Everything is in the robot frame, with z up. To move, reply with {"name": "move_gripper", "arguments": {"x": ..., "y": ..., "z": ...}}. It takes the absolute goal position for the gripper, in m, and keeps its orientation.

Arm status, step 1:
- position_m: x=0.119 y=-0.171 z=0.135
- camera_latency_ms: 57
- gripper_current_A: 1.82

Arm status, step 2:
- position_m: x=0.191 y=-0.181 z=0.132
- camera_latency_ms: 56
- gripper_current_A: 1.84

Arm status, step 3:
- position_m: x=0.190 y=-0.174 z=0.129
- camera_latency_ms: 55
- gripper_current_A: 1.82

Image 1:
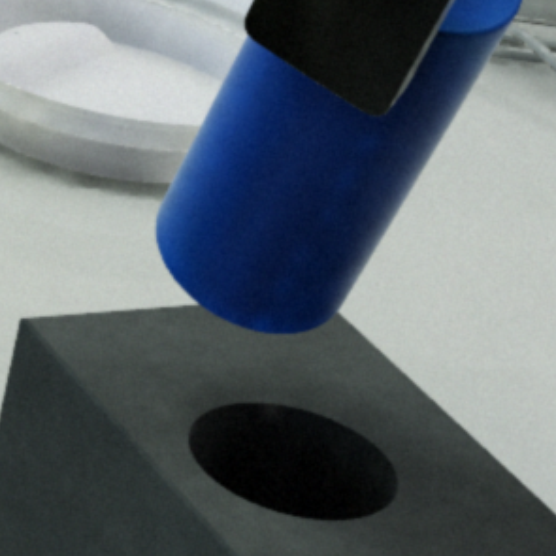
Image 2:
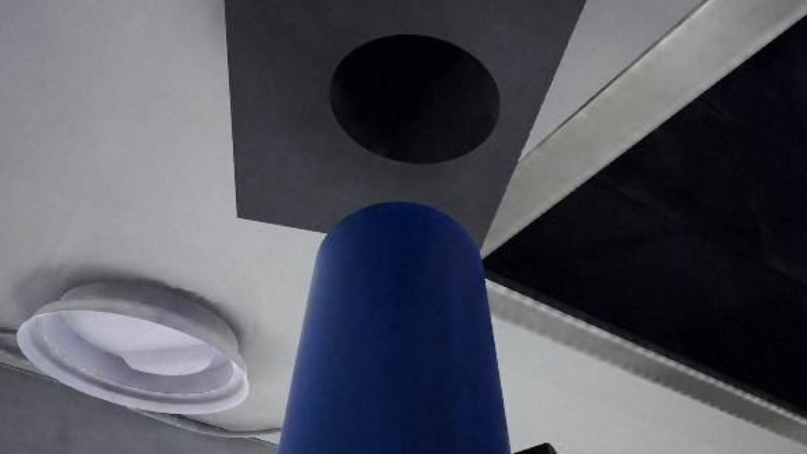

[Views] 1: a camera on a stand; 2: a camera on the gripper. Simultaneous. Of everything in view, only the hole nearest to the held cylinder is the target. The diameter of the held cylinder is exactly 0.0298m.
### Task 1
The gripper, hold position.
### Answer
{"name": "move_gripper", "arguments": {"x": 0.190, "y": -0.174, "z": 0.129}}

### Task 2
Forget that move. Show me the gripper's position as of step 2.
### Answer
x=0.191 y=-0.181 z=0.132

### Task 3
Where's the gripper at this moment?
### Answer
x=0.190 y=-0.174 z=0.129
